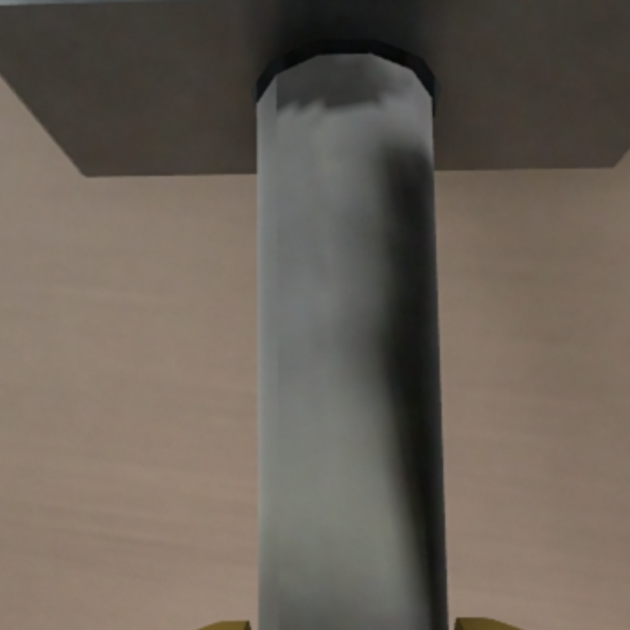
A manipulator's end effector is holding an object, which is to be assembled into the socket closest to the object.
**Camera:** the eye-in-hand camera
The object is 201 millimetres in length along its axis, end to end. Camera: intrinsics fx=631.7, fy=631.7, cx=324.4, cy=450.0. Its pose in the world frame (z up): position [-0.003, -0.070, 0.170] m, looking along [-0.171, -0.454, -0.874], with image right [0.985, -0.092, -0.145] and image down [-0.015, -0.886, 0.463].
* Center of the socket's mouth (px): (345, 103)
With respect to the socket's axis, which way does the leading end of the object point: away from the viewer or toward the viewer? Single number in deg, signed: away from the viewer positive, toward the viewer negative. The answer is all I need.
3
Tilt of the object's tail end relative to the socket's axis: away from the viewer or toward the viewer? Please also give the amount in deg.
3° toward
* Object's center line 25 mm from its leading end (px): (343, 269)
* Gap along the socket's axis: 0.7 mm
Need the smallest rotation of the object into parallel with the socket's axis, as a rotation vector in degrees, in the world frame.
[3, 0, 0]
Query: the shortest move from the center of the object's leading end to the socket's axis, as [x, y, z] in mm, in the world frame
[0.4, 0.8, 1.3]
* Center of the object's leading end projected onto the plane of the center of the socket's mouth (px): (344, 110)
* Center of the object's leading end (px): (344, 114)
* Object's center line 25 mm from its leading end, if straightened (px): (345, 271)
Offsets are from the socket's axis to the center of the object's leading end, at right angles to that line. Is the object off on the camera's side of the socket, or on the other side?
the other side
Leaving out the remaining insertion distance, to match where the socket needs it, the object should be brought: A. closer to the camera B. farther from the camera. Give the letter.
A
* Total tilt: 3°
